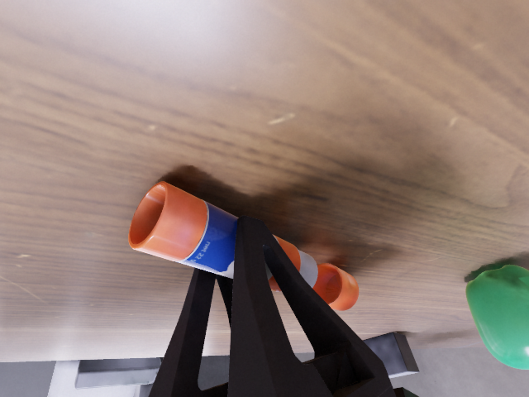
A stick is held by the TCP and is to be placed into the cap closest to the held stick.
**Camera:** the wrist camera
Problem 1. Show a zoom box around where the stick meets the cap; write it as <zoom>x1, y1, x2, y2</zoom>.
<zoom>160, 147, 410, 397</zoom>
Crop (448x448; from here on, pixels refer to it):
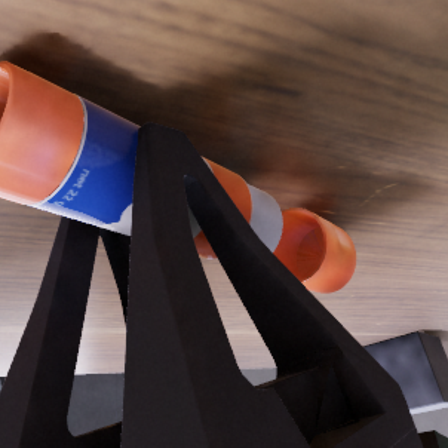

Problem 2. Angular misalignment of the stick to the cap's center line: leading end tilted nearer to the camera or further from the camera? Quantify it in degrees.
Nearer, 1°
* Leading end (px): (251,227)
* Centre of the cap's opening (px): (292,244)
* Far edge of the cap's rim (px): (265,233)
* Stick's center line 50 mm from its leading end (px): (139,183)
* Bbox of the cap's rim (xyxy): [263, 210, 324, 280]
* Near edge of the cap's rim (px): (322,256)
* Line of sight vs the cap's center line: 33°
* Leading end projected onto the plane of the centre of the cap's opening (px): (296,245)
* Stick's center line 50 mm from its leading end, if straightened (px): (141,181)
